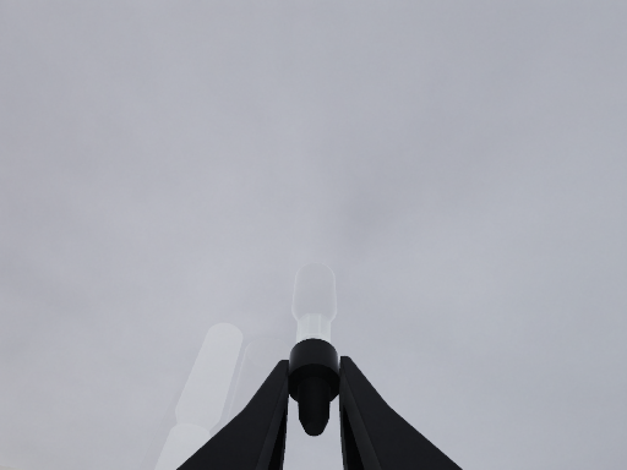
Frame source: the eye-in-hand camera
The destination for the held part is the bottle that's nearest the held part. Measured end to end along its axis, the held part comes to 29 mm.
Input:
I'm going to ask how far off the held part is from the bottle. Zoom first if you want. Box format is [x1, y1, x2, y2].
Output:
[210, 280, 400, 470]
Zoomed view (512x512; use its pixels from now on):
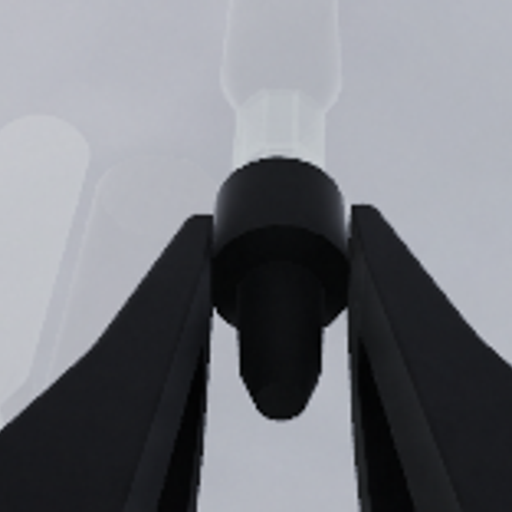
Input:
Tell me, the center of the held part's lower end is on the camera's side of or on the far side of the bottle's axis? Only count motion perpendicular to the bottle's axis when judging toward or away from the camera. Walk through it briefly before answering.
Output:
Leading end at (279, 210), bottle at (278, 175)
Gap along the axis ≈ 4.1 mm
Pushed straight on, it lands at (279, 187)
Its miss has a component of 11.6 px away from the camera
Scale that way ≈ 4.93 px/mm
Offset = 11.6 / 4.93 = 2.4 mm
Final answer: Far side
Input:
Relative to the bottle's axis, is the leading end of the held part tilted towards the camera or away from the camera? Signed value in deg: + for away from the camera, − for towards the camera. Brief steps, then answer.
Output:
If it were straight, the held part would be seen about 50° from end-on
It's seen about 40° from end-on
Its rear end leans 50 - 40 = 10° towards the camera, so its leading end points away from the camera
Final answer: 10
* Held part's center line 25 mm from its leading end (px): (277, 368)
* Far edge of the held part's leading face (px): (278, 263)
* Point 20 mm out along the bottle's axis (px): (274, 306)
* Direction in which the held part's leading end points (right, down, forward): [0.01, -0.32, 0.95]
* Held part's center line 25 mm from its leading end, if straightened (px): (275, 393)
